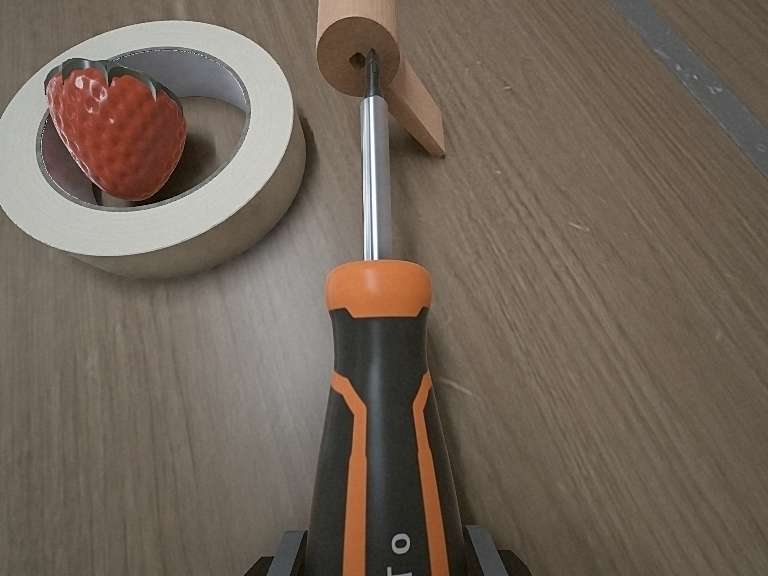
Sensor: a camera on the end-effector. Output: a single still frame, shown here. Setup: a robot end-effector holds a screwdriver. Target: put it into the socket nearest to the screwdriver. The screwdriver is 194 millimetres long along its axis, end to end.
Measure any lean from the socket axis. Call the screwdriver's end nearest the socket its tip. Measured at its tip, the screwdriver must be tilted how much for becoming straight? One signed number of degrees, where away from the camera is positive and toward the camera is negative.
+10°

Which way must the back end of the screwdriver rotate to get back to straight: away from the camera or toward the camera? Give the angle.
Toward the camera, 10°

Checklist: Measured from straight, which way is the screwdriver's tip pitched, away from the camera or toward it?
The tip is pitched 10° toward the camera.

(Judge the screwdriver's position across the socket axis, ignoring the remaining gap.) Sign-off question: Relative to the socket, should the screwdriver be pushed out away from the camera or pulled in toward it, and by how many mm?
Out away from the camera, 4.8 mm

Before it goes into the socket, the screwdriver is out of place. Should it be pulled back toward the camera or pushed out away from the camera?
Pushed out

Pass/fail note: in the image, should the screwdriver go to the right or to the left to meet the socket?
To the left

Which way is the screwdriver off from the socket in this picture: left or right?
right
